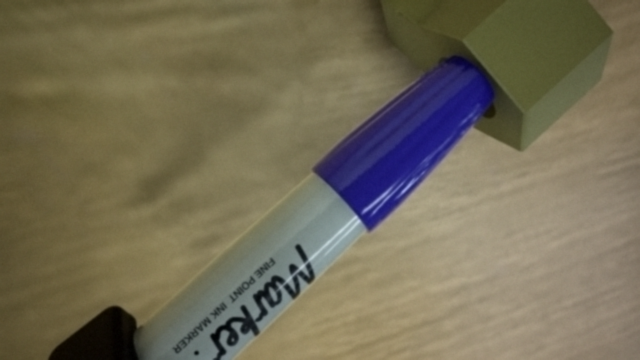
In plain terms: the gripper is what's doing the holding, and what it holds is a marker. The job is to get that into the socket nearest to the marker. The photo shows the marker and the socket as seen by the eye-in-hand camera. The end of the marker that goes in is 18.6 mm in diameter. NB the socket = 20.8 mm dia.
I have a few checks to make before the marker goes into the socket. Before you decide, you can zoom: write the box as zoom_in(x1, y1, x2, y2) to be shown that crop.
zoom_in(270, 0, 620, 350)
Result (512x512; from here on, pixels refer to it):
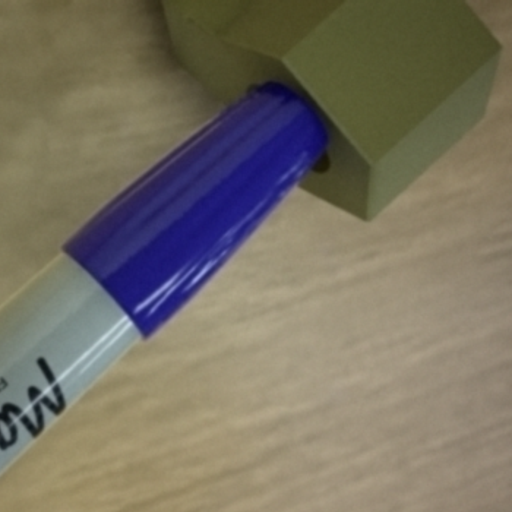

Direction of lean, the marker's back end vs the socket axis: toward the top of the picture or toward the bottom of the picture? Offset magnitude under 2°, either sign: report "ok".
ok

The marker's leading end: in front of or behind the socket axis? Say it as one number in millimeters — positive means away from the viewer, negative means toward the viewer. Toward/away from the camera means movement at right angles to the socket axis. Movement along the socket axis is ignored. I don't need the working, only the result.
-10

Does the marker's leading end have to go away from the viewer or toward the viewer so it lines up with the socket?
away

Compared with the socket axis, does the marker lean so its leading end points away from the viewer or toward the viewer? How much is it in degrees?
away, 1°

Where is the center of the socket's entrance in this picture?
(287, 129)

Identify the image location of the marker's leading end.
(295, 115)

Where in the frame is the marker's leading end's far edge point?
(282, 126)

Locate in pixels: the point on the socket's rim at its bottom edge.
(326, 172)

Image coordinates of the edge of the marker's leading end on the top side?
(263, 81)

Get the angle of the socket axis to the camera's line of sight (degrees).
71°

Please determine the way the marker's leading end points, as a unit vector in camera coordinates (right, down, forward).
[0.73, -0.67, 0.10]

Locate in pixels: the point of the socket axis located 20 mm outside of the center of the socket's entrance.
(204, 203)

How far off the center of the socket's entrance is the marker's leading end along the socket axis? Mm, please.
1 mm

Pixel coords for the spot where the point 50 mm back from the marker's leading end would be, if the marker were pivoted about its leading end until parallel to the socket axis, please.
(72, 315)

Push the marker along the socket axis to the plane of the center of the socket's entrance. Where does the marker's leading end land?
(298, 112)

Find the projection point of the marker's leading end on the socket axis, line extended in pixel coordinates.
(283, 132)

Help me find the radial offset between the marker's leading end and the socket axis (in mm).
10 mm
